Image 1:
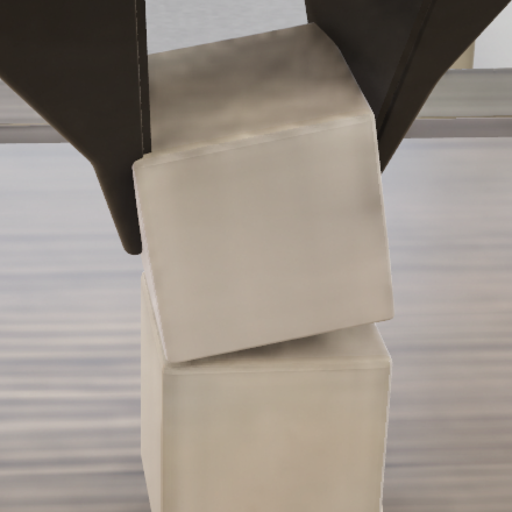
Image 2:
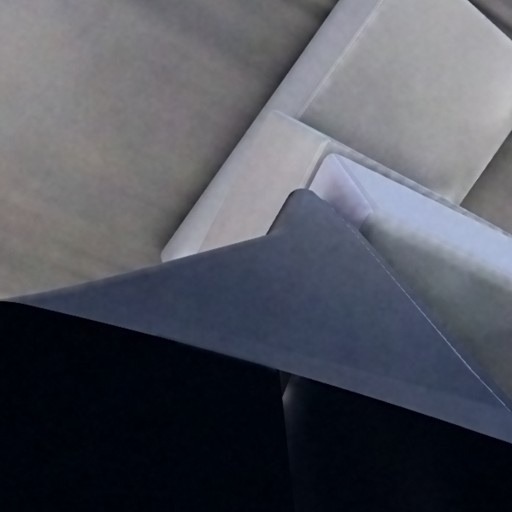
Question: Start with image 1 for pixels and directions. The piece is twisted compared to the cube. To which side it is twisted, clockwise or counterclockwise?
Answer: Counterclockwise

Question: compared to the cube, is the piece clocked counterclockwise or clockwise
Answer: counterclockwise

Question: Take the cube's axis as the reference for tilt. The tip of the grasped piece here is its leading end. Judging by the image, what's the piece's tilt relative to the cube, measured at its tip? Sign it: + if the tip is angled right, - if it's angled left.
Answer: 9°

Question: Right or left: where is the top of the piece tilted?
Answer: left

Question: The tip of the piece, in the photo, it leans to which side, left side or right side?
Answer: right

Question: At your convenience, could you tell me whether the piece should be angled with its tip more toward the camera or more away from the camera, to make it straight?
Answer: Toward
